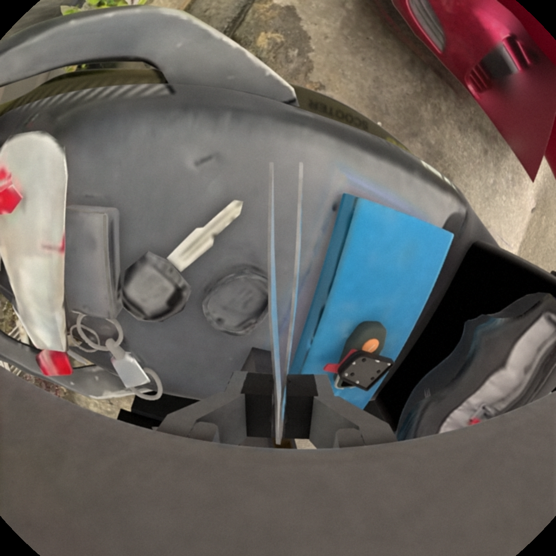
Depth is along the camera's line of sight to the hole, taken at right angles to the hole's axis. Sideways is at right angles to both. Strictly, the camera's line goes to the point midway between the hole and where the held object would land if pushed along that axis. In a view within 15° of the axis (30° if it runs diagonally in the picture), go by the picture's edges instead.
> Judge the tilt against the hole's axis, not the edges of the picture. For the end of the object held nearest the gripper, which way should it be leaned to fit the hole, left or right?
right

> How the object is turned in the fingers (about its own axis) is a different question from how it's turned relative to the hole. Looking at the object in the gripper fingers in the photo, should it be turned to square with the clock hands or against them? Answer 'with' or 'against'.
against

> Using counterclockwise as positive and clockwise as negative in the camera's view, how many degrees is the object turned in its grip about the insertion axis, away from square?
-6.8°

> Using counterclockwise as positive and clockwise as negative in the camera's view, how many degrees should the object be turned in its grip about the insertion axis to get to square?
+6.8°

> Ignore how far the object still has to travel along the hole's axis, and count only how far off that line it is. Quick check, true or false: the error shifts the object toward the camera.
True

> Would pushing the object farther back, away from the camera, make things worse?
No

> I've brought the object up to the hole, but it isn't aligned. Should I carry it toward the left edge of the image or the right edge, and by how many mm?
The right edge, 5.9 mm

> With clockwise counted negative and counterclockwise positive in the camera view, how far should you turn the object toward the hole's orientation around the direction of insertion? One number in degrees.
+21.0°
